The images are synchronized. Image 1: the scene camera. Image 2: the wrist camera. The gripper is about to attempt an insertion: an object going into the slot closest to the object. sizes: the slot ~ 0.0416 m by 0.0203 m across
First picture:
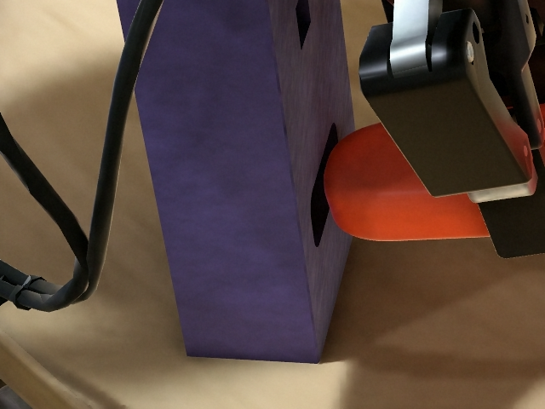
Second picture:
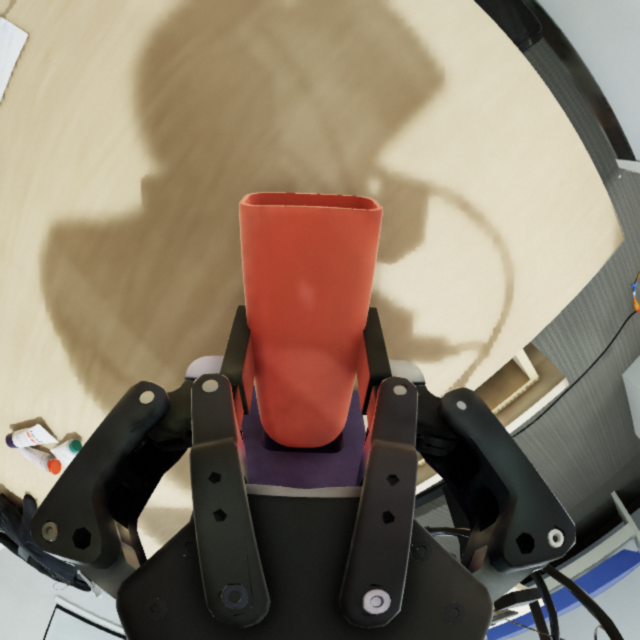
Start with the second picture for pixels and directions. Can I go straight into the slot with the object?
No. Tilt the object's back end 8° away from the camera, pivoting on its leading end. Roll it 2° clockwise, as seen from its back end. Then slide it straight in.
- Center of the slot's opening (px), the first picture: (325, 184)
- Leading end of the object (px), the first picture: (330, 184)
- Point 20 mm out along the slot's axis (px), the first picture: (391, 186)
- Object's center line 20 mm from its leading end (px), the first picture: (395, 179)
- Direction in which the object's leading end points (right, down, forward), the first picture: [-0.95, 0.07, 0.31]
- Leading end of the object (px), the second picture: (303, 435)
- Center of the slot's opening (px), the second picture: (302, 437)
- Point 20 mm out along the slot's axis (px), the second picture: (303, 409)
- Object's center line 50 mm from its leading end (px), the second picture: (305, 362)
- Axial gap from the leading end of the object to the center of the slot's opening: 1.6 mm
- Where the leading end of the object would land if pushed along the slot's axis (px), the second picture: (303, 438)
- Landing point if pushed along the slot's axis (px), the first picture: (325, 184)
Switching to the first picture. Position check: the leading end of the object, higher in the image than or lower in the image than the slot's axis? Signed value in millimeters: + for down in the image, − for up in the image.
0.1
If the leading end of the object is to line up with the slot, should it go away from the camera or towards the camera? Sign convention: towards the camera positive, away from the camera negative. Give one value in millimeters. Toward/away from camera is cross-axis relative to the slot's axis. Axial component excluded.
-0.3
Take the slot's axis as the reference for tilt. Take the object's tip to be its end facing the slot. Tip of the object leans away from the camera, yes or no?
Yes
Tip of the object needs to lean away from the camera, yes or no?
No
